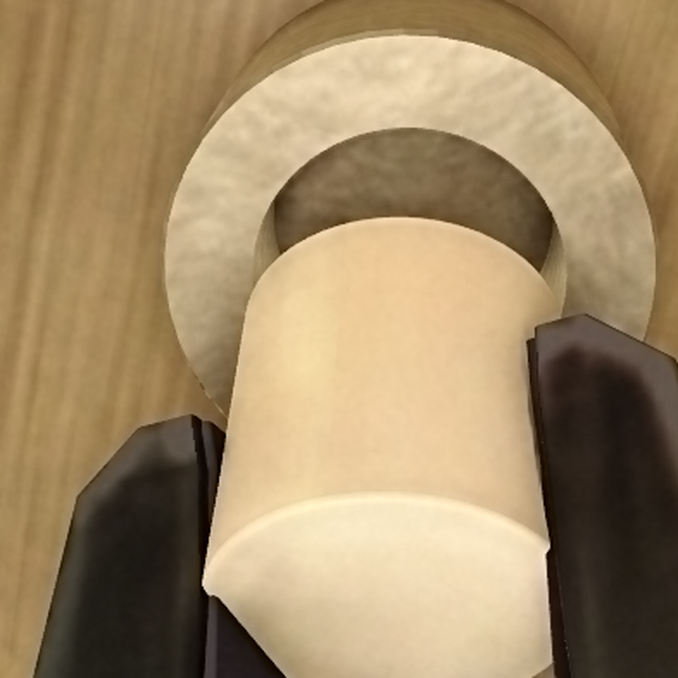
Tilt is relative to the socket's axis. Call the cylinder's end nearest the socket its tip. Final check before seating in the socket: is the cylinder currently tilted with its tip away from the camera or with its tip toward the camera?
It is tilted with its tip 22° toward the camera.
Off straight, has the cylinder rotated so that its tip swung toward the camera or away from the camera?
Toward the camera
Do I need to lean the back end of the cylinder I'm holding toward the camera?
Yes.
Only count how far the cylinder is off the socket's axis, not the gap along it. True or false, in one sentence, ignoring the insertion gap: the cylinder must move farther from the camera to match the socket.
False, it must not move farther from the camera.
